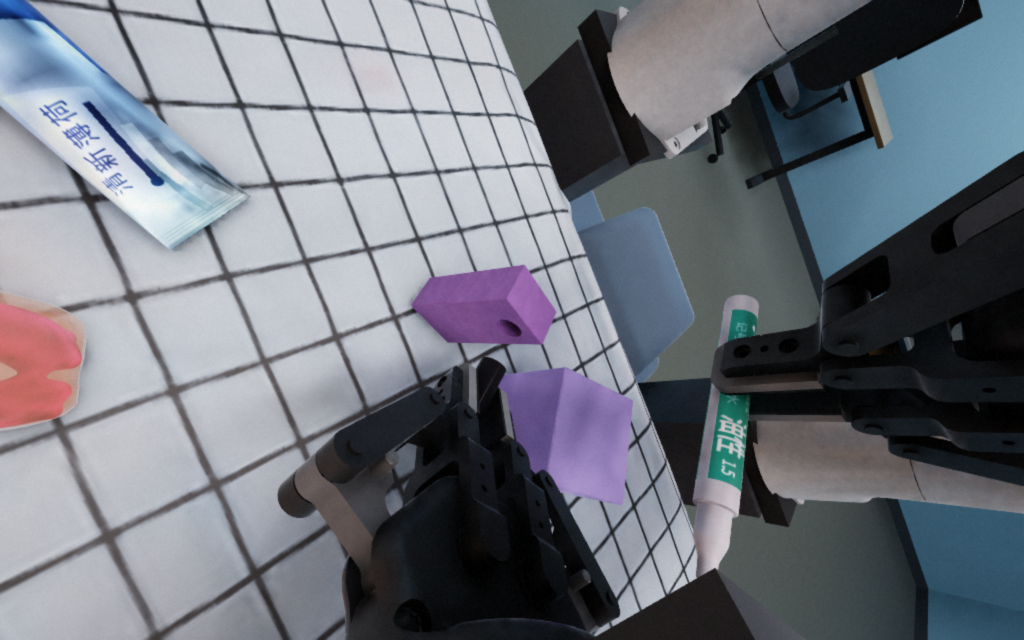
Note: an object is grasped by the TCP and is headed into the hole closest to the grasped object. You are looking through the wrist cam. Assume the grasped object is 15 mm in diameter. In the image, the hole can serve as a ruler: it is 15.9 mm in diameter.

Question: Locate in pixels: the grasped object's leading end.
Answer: (493, 364)

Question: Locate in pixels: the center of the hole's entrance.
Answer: (508, 328)

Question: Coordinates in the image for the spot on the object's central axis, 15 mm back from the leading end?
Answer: (480, 388)

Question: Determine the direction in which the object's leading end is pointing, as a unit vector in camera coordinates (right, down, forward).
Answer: [0.41, -0.77, 0.49]

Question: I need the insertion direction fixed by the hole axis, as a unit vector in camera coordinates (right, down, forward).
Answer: [0.39, -0.77, 0.50]

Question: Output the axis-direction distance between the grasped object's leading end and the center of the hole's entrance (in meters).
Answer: 0.0262 m

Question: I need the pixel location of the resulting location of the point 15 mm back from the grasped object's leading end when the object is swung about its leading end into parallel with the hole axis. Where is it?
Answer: (481, 389)

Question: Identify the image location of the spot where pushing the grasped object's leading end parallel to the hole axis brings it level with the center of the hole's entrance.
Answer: (512, 326)

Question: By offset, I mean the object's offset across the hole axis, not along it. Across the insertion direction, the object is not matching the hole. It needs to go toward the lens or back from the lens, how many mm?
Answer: Back from the lens, 4.4 mm.

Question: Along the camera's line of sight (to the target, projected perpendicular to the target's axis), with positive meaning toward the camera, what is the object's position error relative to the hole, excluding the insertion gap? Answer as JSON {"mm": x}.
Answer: {"mm": 4.4}

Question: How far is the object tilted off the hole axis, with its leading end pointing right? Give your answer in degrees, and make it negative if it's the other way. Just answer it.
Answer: 1

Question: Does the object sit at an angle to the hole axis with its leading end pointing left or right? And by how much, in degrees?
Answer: Right, 1°

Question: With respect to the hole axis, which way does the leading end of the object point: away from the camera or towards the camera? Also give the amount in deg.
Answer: Towards, 1°
